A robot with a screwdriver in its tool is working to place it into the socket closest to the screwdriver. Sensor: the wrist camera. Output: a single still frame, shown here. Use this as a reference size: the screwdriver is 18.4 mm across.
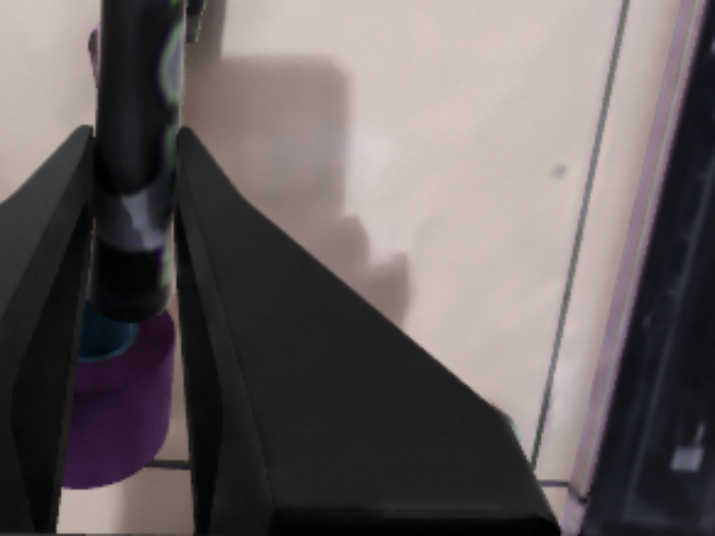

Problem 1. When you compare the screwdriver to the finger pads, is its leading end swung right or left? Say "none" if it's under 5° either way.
none

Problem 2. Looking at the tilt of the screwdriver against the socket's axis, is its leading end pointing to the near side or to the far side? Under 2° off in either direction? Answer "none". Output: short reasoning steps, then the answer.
If it were straight, the screwdriver would be seen about 56° from end-on
It's seen about 48° from end-on
Its tail end leans 56 - 48 = 8° to the near side, so its leading end points to the far side
Final answer: Far side

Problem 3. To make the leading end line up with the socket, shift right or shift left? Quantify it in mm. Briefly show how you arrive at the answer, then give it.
Leading end at (130, 295), socket at (88, 325)
Gap along the axis ≈ 8.3 mm
Pushed straight in, it lands at (128, 329)
Its miss has a component of 39.9 px right
Scale that way ≈ 4.55 px/mm
Offset = 39.9 / 4.55 = 8.8 mm
Final answer: Left, 8.8 mm
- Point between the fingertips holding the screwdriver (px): (134, 149)
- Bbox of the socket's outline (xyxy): [43, 299, 132, 357]
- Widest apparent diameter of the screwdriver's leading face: 85 px
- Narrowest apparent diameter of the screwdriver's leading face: 62 px
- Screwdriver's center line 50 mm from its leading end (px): (139, 81)
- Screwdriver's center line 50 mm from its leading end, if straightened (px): (142, 70)
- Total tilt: 9°
